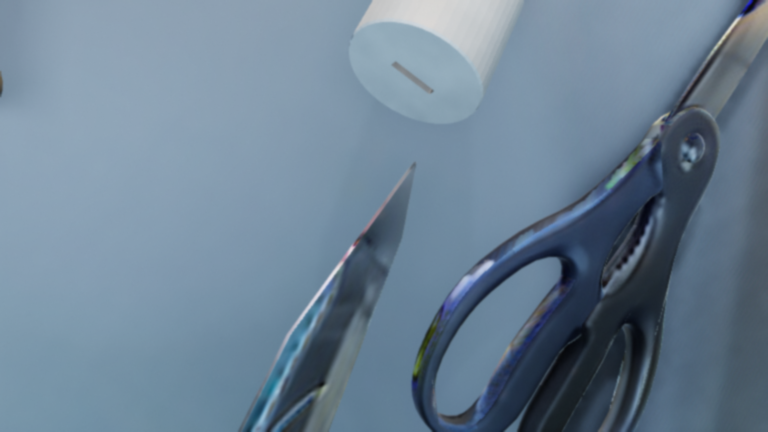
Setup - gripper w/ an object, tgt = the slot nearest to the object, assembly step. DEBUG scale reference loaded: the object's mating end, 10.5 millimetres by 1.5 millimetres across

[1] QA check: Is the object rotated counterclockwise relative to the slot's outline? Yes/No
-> No
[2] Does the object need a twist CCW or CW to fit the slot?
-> It needs a 12.9° twist CCW.
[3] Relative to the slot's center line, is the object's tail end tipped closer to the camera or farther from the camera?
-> farther
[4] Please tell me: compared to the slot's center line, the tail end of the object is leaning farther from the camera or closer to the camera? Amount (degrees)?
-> 4.4° farther
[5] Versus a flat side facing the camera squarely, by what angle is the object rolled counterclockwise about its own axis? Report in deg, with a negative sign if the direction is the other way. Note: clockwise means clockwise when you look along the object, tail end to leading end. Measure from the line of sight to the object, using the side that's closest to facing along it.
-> -33.7
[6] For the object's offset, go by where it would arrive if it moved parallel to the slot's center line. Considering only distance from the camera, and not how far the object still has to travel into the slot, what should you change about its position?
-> Move it closer to the camera
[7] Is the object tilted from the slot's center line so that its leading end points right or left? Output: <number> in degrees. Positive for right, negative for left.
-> -1.2
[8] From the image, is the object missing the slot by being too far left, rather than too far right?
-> No
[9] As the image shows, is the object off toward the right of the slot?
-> Yes
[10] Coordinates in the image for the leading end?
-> (414, 161)
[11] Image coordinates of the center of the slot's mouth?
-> (412, 78)
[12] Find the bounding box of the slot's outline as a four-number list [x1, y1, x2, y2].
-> [391, 61, 434, 94]
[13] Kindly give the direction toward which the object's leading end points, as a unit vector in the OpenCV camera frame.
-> [0.40, -0.87, 0.28]
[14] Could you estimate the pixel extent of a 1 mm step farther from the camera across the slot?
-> 2.7
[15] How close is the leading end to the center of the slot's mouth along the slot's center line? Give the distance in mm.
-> 16 mm
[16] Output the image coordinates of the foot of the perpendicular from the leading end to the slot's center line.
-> (384, 134)
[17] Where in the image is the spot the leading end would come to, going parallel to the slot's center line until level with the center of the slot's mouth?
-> (440, 106)
